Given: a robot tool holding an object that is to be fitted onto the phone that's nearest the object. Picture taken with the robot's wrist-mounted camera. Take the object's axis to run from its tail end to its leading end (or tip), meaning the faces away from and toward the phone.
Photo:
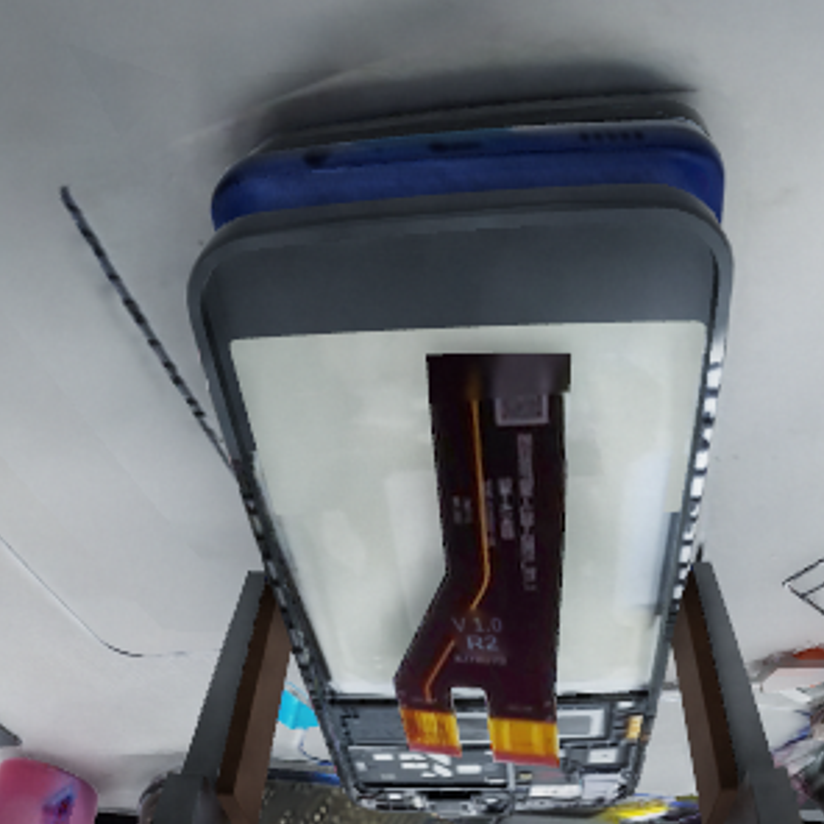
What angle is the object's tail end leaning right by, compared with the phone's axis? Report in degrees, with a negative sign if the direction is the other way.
-0.9
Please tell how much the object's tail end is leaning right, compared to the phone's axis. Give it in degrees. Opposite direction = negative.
-0.9
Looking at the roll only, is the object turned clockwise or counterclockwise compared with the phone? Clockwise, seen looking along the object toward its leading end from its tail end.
clockwise
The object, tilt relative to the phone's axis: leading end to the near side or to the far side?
far side
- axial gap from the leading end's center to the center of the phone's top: 11.8 mm
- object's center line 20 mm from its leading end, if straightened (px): [479, 690]
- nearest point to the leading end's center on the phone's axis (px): [498, 589]
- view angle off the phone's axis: 50.9°
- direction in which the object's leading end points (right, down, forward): [0.05, -0.65, 0.76]
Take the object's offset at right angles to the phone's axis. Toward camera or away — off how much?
2.9 mm away from the camera.
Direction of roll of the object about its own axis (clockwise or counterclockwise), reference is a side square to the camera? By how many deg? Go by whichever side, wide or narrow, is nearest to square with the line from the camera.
counterclockwise, 2.9°
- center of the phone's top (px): [497, 540]
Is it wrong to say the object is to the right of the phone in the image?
Yes
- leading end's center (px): [479, 598]
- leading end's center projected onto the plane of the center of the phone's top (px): [478, 550]
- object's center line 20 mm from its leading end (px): [477, 686]
